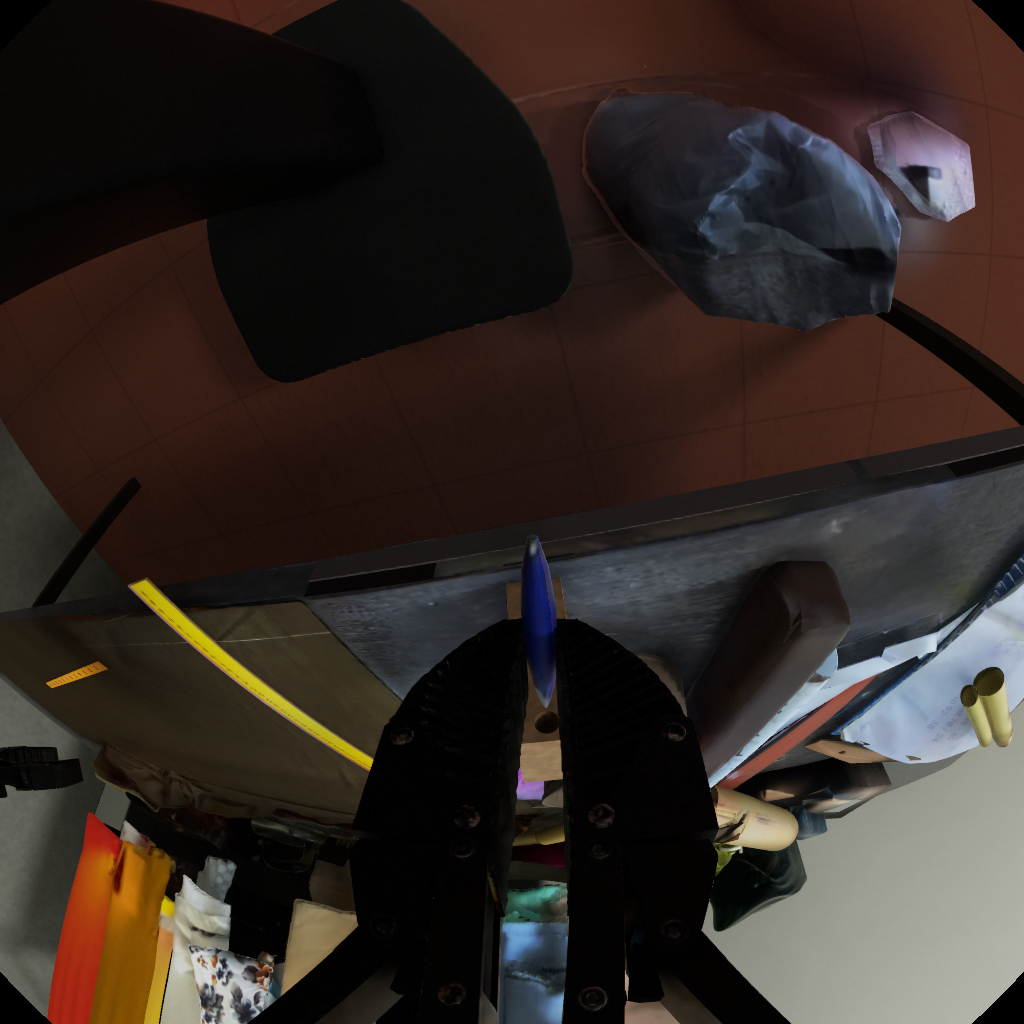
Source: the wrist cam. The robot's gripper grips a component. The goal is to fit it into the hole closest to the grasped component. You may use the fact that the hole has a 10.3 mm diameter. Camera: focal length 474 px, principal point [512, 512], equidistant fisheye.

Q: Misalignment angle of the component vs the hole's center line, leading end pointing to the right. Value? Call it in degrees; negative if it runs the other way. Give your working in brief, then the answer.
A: Leading end at [545, 706]
50 mm back along its center line: [540, 630]
If it were straight, that would be at [539, 627]
The difference has a component of 1.2 px to the right
At about 3.62 px/mm, that's 1.2 / 3.62 = 0.3 mm
Its rear end leans asin(0.3 / 50) = 0° that way
Answer: 0
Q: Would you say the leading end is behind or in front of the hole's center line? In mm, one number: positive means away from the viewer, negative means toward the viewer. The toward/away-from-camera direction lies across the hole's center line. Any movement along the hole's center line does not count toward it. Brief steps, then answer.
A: Leading end at [545, 706], hole at [546, 722]
Gap along the axis ≈ 22.6 mm
Pushed straight in, it lands at [547, 730]
Its miss has a component of 8.0 px toward the viewer
Scale that way ≈ 2.21 px/mm
Offset = 8.0 / 2.21 = 3.6 mm
Answer: -3.6
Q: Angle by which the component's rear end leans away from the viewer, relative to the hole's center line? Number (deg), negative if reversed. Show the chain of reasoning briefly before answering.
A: Leading end at [545, 706]
50 mm back along its center line: [540, 630]
If it were straight, that would be at [539, 627]
The difference has a component of 2.8 px toward the viewer
At about 2.92 px/mm, that's 2.8 / 2.92 = 1.0 mm
Its rear end leans asin(1.0 / 50) = 1° that way, so its leading end points away from the viewer
Answer: -1
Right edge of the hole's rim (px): [559, 721]
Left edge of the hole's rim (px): [534, 723]
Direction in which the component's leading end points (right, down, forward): [0.09, 0.75, 0.66]
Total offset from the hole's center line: 3.6 mm
